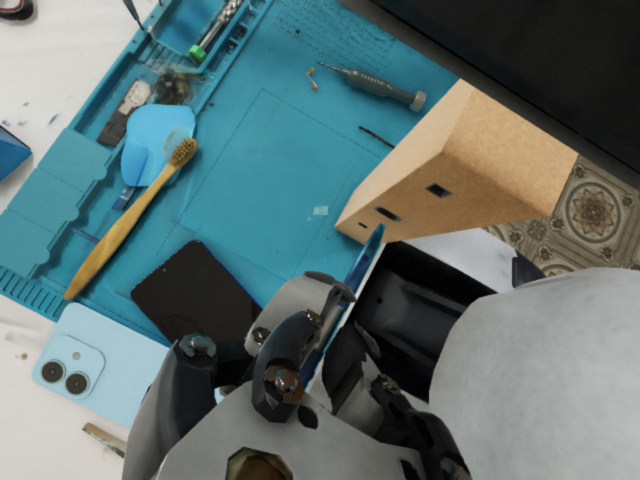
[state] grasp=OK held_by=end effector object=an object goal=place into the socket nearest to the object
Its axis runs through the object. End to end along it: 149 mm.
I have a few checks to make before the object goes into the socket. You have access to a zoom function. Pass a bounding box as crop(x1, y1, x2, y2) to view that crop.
crop(330, 190, 430, 290)
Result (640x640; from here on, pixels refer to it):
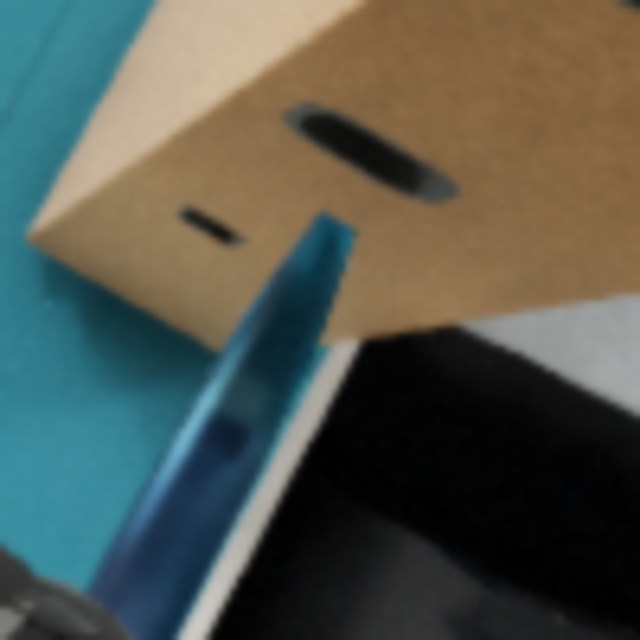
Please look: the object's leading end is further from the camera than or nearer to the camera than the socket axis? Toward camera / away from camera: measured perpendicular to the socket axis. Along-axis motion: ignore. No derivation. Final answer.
nearer
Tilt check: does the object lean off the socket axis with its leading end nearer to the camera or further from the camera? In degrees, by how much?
1 deg nearer
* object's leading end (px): (338, 221)
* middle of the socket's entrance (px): (369, 154)
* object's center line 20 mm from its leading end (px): (226, 432)
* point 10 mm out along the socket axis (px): (315, 255)
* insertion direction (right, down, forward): [0.48, -0.87, 0.12]
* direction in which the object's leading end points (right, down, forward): [0.48, -0.87, 0.09]
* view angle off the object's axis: 76 deg
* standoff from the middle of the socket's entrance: 7.3 mm
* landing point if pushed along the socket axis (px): (378, 146)
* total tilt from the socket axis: 1 deg
